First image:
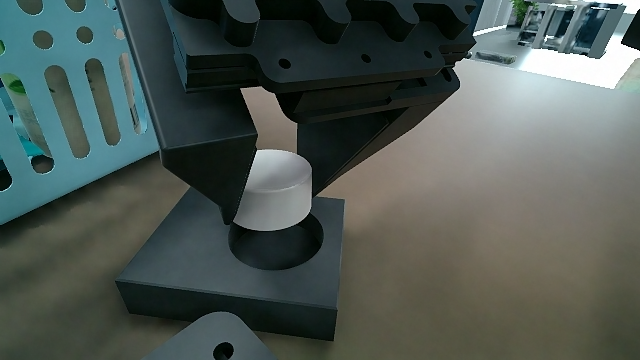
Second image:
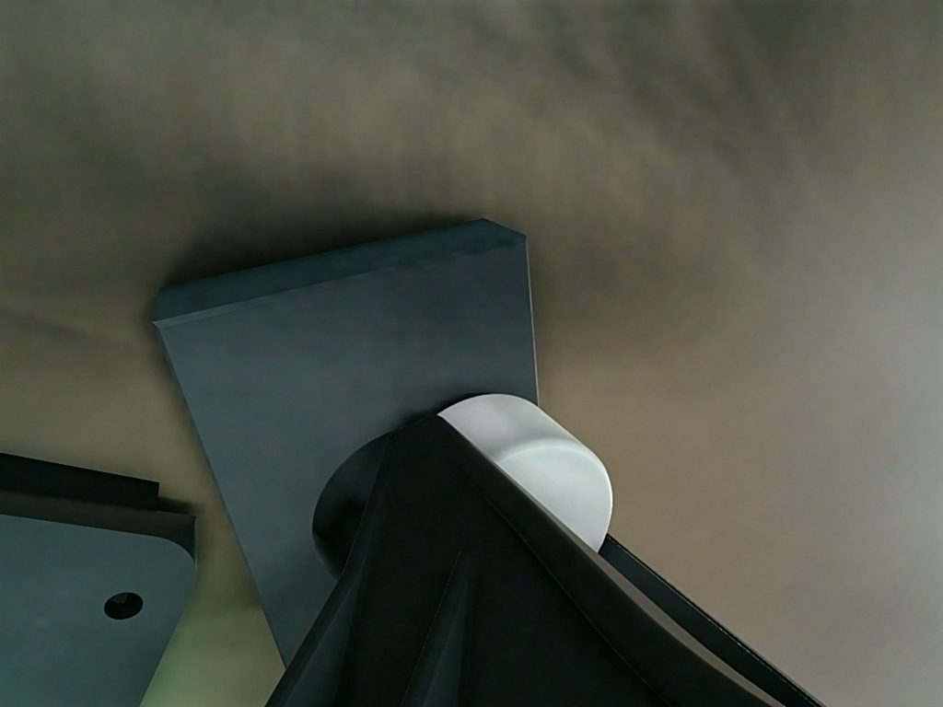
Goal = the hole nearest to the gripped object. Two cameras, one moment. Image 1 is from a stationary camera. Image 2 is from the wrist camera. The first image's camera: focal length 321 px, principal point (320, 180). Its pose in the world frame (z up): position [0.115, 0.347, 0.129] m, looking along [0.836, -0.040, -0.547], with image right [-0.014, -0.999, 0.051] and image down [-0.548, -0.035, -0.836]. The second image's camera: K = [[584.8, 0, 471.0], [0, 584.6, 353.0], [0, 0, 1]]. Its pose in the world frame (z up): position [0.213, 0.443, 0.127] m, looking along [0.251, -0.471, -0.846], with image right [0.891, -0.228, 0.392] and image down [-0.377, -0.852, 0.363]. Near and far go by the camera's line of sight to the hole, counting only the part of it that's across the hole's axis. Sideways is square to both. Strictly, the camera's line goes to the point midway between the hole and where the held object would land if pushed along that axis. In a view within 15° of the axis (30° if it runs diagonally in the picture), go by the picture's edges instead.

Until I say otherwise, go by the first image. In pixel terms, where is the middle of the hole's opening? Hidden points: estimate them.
(276, 233)
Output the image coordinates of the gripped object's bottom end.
(269, 204)
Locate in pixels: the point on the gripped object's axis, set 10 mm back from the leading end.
(268, 186)
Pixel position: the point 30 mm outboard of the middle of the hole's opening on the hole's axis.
(274, 176)
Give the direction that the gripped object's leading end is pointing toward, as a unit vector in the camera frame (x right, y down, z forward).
[-0.04, 0.86, 0.50]
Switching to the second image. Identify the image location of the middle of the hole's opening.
(413, 512)
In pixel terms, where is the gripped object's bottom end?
(477, 481)
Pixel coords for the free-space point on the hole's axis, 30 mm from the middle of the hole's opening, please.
(469, 619)
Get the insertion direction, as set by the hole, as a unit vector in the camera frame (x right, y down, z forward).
[-0.39, -0.36, 0.85]
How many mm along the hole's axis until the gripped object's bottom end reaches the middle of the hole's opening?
5 mm
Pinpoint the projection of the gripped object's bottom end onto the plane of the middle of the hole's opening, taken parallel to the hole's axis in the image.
(467, 467)
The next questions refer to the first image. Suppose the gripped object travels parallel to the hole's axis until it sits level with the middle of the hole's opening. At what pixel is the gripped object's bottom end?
(269, 213)
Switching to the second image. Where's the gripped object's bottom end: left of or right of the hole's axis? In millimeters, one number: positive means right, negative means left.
+14
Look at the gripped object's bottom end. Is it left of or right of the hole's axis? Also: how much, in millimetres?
14 mm right
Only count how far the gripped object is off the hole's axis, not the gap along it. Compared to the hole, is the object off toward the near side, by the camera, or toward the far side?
Toward the near side, 2 mm.
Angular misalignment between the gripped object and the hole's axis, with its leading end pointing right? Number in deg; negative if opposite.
-3
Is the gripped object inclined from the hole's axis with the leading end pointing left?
Yes
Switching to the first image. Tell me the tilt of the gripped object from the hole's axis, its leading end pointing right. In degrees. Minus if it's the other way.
0
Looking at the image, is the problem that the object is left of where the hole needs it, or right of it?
It's left of it.
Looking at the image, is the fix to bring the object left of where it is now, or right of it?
The fix is to bring it right.
